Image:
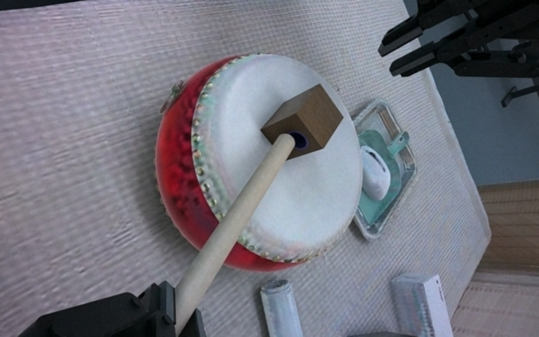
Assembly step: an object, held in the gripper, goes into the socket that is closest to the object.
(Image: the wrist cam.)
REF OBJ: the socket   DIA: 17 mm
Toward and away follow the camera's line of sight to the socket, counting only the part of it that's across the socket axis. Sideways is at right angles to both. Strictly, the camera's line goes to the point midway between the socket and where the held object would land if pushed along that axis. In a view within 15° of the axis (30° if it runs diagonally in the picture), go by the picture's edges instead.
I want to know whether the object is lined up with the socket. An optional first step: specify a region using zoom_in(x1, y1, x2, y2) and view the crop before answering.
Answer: zoom_in(220, 110, 320, 210)
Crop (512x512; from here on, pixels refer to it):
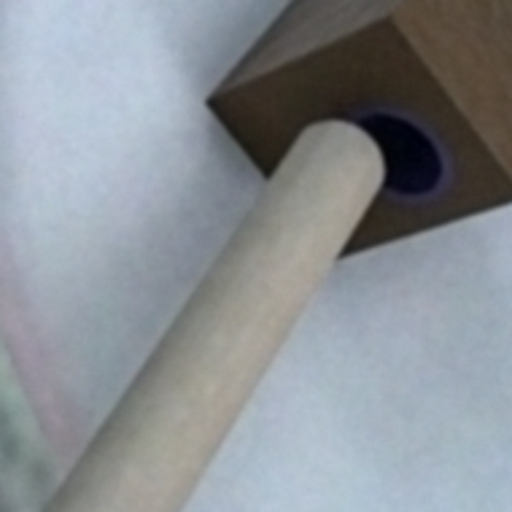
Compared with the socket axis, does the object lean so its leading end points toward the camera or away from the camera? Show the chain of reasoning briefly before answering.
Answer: If it were straight, the object would be seen about 50° from end-on
It's seen about 43° from end-on
Its rear end leans 50 - 43 = 7° toward the camera, so its leading end points away from the camera
Answer: Away
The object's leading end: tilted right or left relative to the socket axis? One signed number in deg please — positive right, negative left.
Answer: -3
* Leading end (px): (344, 154)
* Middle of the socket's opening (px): (395, 155)
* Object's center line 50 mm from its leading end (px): (219, 348)
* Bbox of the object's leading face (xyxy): [302, 116, 386, 191]
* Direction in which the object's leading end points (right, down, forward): [0.41, -0.63, 0.66]
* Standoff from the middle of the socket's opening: 5.1 mm
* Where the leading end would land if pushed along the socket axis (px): (358, 136)
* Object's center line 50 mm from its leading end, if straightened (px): (190, 356)
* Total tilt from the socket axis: 8 degrees
